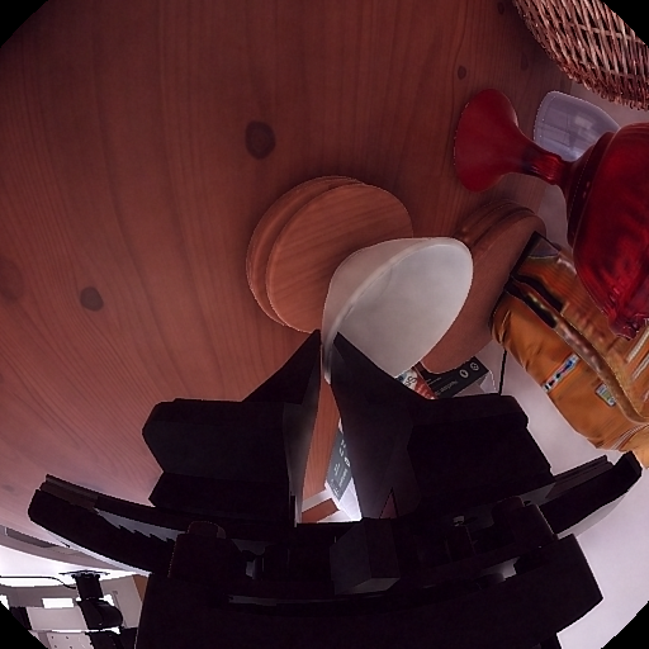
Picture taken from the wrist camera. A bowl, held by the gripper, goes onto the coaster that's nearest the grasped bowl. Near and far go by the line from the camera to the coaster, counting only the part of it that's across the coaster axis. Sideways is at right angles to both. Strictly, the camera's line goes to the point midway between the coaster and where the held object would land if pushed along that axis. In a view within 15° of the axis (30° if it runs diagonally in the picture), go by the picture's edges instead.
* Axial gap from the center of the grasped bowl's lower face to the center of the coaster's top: 4 mm
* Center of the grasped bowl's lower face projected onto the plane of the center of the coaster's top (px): (357, 275)
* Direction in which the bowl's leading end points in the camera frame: [-0.49, -0.63, 0.61]

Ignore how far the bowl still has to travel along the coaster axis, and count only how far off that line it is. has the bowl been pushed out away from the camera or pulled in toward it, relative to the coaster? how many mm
pushed out away from the camera, 7 mm
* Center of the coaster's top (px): (350, 269)
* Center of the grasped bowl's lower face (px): (361, 279)
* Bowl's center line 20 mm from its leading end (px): (384, 302)
